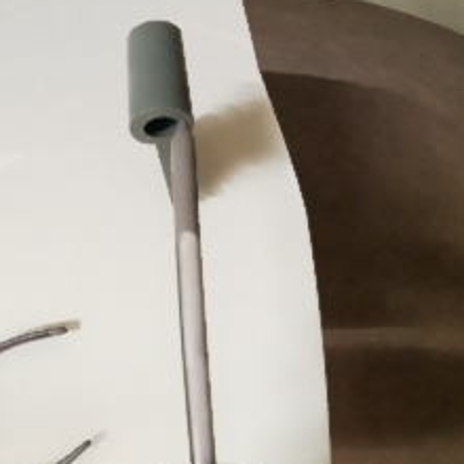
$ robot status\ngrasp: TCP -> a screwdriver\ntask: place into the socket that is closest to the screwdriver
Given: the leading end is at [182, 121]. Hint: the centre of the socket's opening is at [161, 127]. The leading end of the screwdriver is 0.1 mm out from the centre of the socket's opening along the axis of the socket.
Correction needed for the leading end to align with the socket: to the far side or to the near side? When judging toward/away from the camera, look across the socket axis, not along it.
far side
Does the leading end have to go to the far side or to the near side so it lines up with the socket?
far side
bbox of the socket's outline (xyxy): [143, 116, 180, 137]
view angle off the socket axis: 49.2 degrees
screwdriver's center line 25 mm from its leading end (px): [185, 189]
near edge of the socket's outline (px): [160, 116]
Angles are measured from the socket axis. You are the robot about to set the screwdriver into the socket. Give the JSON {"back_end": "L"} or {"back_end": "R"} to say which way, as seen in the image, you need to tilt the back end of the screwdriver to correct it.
{"back_end": "R"}
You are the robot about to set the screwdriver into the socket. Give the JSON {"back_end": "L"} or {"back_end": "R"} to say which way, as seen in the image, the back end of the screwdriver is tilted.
{"back_end": "L"}
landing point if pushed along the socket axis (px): [182, 121]
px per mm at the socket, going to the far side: 2.0
